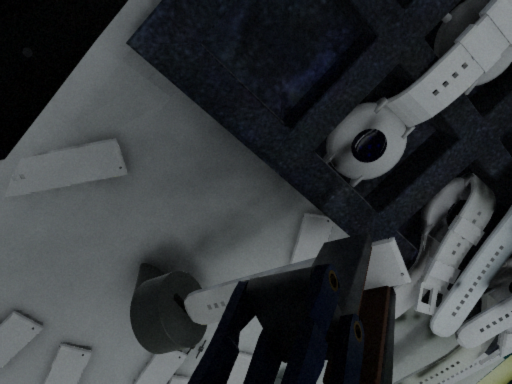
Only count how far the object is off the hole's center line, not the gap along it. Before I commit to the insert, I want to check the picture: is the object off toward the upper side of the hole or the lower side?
It's off toward the lower side in the picture.

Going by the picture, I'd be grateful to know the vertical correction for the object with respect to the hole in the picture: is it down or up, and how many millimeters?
Up, 2.2 mm

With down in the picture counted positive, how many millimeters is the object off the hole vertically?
2.2 mm

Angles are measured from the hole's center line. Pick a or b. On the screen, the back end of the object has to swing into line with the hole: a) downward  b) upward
b

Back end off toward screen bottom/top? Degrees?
Toward screen bottom, 2°

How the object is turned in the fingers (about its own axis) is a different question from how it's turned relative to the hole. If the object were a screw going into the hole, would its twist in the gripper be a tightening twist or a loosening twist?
It would be a tightening twist of 8 degrees.

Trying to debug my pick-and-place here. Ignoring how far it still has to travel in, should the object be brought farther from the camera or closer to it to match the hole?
Farther

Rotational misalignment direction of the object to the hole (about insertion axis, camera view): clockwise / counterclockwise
clockwise

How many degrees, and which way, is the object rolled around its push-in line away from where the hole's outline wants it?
20° clockwise.

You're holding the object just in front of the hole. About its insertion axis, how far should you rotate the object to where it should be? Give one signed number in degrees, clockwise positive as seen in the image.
-20°
